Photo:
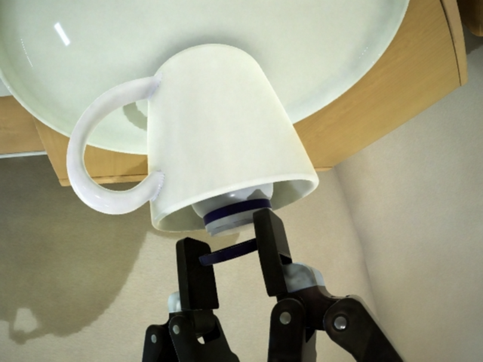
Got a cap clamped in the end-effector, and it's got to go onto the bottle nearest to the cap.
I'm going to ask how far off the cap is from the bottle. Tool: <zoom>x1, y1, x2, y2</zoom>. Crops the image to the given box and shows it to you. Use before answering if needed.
<zoom>140, 160, 300, 320</zoom>
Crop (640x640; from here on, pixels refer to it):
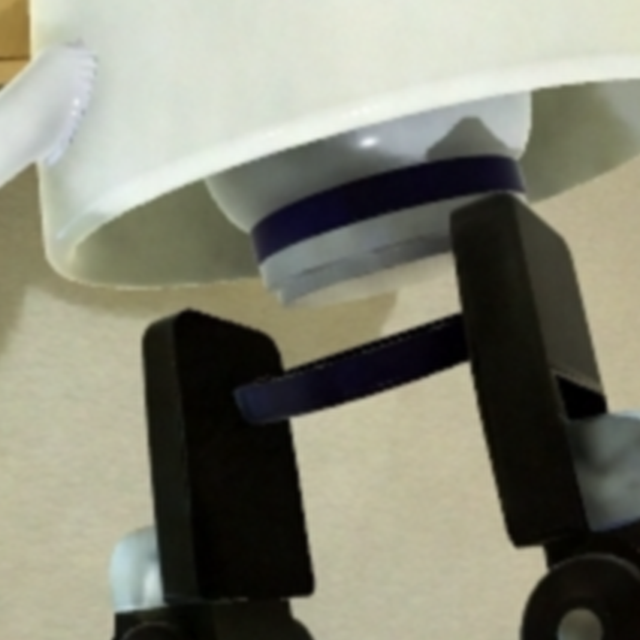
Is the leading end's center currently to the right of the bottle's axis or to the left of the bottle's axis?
left
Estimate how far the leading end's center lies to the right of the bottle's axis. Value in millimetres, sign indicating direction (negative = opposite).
-5.0
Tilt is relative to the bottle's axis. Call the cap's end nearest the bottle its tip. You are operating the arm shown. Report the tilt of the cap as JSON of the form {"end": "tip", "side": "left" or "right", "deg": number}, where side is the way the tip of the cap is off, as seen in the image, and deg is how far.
{"end": "tip", "side": "left", "deg": 4}
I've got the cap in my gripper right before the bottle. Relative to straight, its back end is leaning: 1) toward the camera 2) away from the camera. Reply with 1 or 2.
2
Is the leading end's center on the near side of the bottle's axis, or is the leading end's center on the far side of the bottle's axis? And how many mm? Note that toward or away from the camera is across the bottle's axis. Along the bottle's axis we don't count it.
Unclear from this view: somewhere between 18.0 mm to the near side and 1.0 mm to the far side. I'd look again from closer, or from another side.
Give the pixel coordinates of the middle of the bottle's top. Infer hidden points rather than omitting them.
x=405, y=277
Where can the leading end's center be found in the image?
x=383, y=340
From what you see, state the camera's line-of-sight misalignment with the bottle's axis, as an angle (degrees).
85°
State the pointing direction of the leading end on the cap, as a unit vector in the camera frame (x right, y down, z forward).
[-0.32, -0.92, 0.23]
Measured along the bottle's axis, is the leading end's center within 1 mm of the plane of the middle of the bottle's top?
no
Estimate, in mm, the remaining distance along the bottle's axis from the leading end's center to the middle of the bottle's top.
7.9 mm
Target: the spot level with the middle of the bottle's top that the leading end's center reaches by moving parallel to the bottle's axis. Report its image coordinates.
x=367, y=281
